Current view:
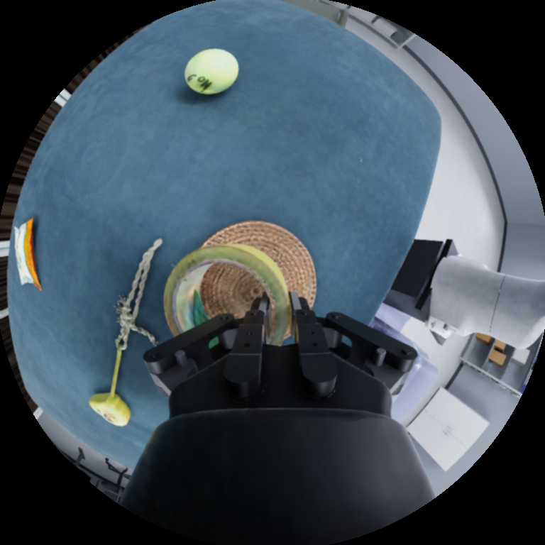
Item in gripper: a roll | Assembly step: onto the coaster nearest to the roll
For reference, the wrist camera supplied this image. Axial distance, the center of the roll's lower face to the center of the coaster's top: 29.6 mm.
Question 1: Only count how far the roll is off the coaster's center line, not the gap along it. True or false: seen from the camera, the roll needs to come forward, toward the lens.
False

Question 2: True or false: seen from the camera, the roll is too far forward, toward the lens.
True

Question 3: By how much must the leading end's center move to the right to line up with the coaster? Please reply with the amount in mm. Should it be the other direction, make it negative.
19.2

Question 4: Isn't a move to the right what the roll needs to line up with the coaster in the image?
Yes

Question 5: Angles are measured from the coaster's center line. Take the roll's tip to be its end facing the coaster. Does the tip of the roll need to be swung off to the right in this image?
No.
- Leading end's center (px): (235, 296)
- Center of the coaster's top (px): (253, 290)
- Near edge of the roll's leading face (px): (227, 244)
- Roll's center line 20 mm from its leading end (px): (230, 302)
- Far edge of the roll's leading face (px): (244, 341)
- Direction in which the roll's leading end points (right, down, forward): [0.04, -0.17, 0.99]
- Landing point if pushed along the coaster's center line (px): (235, 288)
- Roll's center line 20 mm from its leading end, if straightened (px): (235, 302)
